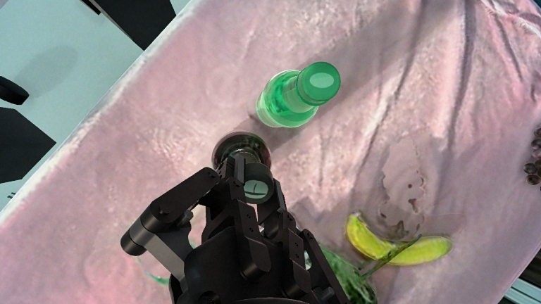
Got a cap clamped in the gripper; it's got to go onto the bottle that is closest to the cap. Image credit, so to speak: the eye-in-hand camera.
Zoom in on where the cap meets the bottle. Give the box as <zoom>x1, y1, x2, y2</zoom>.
<zoom>210, 120, 310, 220</zoom>
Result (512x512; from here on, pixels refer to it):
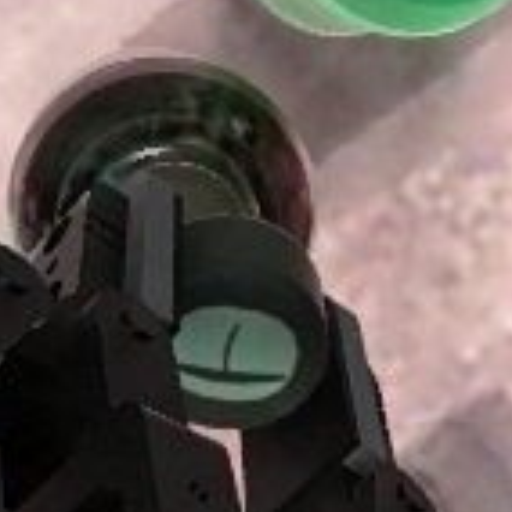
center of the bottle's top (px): (177, 241)
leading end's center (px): (226, 292)
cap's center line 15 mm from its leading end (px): (229, 353)
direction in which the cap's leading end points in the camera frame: [-0.08, -0.50, 0.86]
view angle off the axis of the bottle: 7 degrees
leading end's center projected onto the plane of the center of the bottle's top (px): (210, 266)
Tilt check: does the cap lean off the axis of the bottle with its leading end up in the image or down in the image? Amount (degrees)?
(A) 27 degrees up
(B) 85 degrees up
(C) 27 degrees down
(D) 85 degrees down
A
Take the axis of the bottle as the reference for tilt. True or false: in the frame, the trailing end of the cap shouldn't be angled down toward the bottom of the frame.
True
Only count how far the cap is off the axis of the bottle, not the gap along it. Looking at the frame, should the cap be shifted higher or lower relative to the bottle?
Higher
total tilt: 27 degrees
